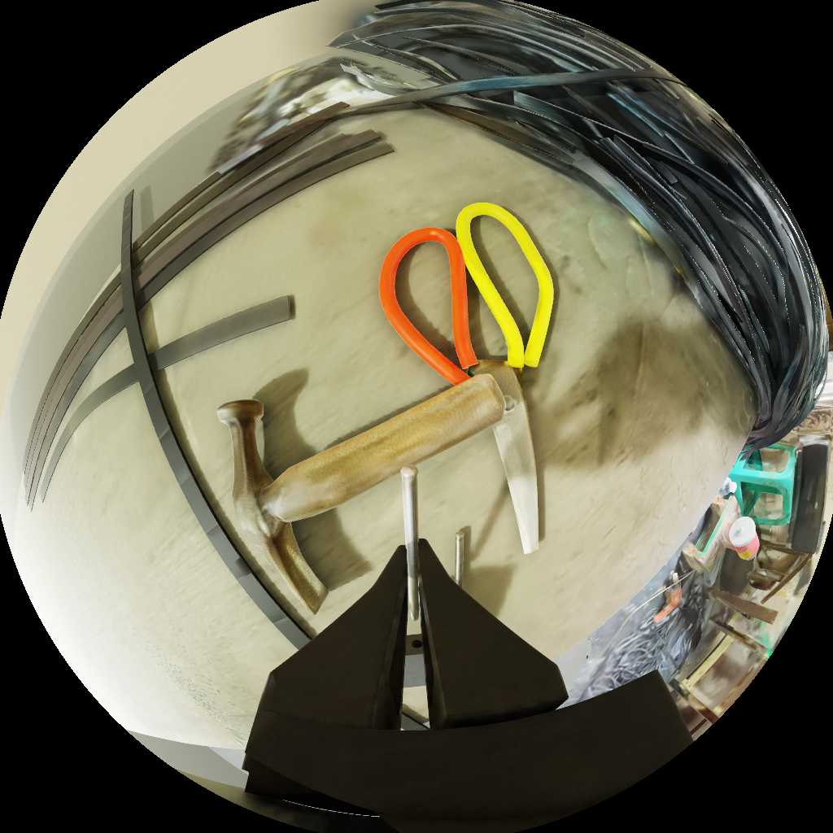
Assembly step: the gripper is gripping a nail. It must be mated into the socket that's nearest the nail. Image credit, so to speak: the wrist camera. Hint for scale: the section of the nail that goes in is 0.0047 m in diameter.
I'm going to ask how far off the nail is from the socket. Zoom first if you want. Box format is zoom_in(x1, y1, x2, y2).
zoom_in(360, 570, 480, 690)
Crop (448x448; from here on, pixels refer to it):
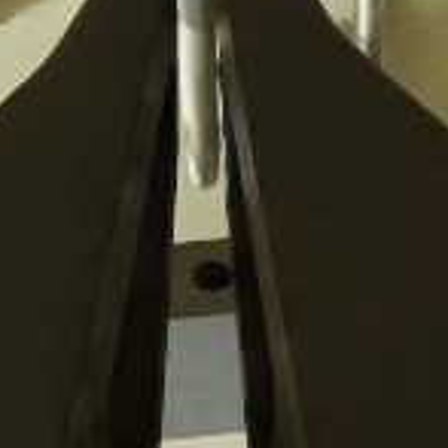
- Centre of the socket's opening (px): [212, 275]
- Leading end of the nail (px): [205, 179]
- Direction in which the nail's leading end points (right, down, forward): [0.02, 0.91, 0.42]
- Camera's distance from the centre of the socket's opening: 16.3 cm
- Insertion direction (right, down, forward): [0.01, 0.99, 0.17]

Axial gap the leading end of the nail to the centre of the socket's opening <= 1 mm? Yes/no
No
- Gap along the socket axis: 10.6 mm
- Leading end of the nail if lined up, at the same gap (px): [211, 231]
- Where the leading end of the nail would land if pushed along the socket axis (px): [206, 225]
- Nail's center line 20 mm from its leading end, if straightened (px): [202, 80]

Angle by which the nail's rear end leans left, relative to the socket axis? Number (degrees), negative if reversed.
0

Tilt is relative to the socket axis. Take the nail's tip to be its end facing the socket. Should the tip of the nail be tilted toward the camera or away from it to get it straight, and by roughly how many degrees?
Toward the camera, 15°

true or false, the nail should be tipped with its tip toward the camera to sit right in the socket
true

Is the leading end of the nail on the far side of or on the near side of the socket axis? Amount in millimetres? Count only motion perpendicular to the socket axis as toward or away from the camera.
9.6 mm to the far side
